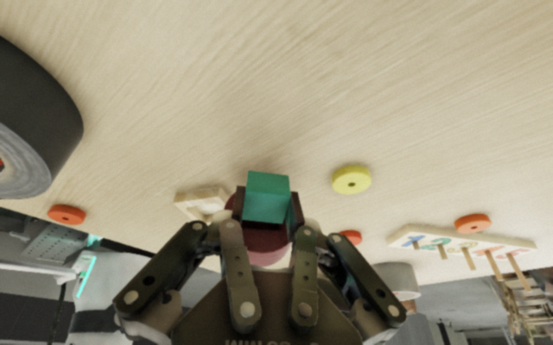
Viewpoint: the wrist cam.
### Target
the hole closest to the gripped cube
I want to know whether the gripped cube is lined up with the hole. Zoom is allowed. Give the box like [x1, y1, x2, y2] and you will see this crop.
[220, 170, 320, 270]
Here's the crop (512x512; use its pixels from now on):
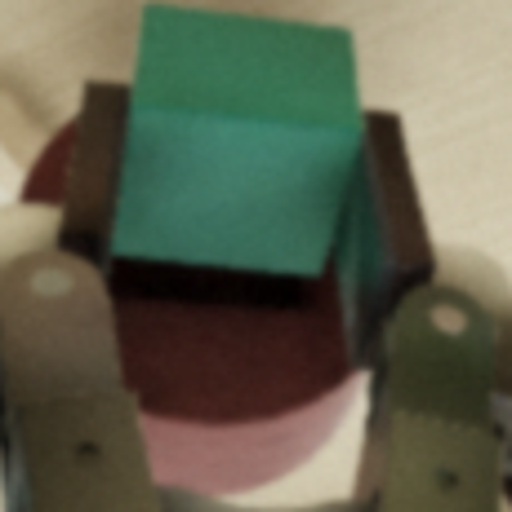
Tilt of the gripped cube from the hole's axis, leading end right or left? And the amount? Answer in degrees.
left, 0.9 degrees
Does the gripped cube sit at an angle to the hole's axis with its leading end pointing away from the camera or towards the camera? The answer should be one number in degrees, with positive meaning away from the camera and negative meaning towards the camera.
-15.8
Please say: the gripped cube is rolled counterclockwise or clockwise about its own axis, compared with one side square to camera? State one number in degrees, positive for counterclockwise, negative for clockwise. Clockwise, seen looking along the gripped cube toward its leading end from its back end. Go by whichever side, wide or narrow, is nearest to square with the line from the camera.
7.5
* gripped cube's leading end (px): (217, 211)
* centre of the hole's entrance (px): (214, 231)
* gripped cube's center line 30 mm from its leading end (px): (247, 72)
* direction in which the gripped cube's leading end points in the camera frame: [-0.18, 0.79, 0.59]
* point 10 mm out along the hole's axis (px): (219, 203)
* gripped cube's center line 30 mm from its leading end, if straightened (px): (236, 112)
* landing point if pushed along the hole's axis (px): (213, 235)
